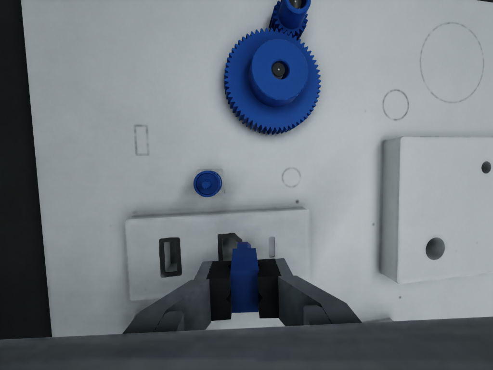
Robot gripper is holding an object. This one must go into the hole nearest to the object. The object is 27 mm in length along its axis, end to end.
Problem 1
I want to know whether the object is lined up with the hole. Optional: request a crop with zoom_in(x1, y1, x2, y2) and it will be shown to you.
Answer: zoom_in(180, 220, 280, 320)
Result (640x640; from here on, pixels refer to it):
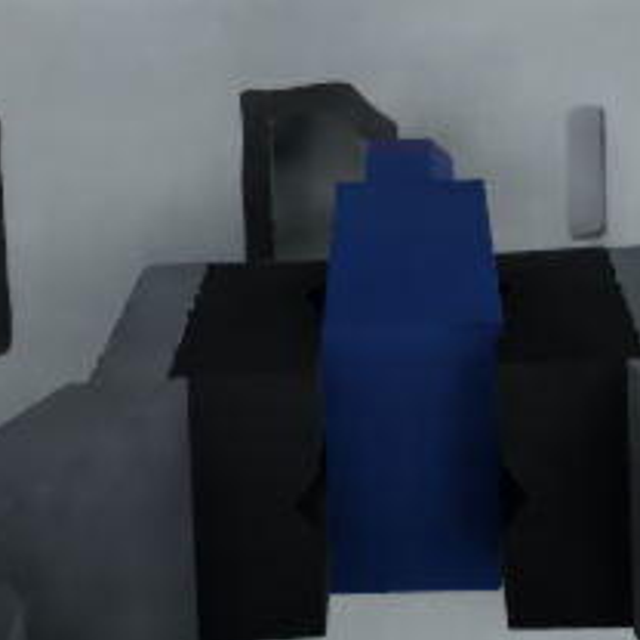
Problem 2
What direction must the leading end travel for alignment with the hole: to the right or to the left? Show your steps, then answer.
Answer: Leading end at [410, 221], hole at [321, 202]
Gap along the axis ≈ 9.0 mm
Pushed straight in, it lands at [399, 179]
Its miss has a component of 81.1 px to the right
Scale that way ≈ 9.94 px/mm
Offset = 81.1 / 9.94 = 8.2 mm
Answer: Left
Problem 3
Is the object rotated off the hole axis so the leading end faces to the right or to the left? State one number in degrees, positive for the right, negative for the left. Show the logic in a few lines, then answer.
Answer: Leading end at [410, 221]
20 mm back along its center line: [412, 385]
If it were straight, that would be at [441, 349]
The difference has a component of 33.4 px to the left
At about 13.53 px/mm, that's 33.4 / 13.53 = 2.5 mm
Its rear end leans asin(2.5 / 20) = 7° that way, so its leading end points to the right
Answer: 7
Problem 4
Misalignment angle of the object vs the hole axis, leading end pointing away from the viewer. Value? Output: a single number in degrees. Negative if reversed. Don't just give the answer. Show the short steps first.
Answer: If it were straight, the object would be seen about 27° from end-on
It's seen about 34° from end-on
Its rear end leans 34 - 27 = 7° away from the viewer, so its leading end points toward the viewer
Answer: -7
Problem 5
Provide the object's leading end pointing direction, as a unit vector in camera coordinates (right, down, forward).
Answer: [-0.02, -0.19, 0.98]
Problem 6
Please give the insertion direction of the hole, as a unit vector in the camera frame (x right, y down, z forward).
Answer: [-0.13, -0.05, 0.99]
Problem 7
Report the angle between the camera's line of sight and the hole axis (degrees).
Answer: 25°
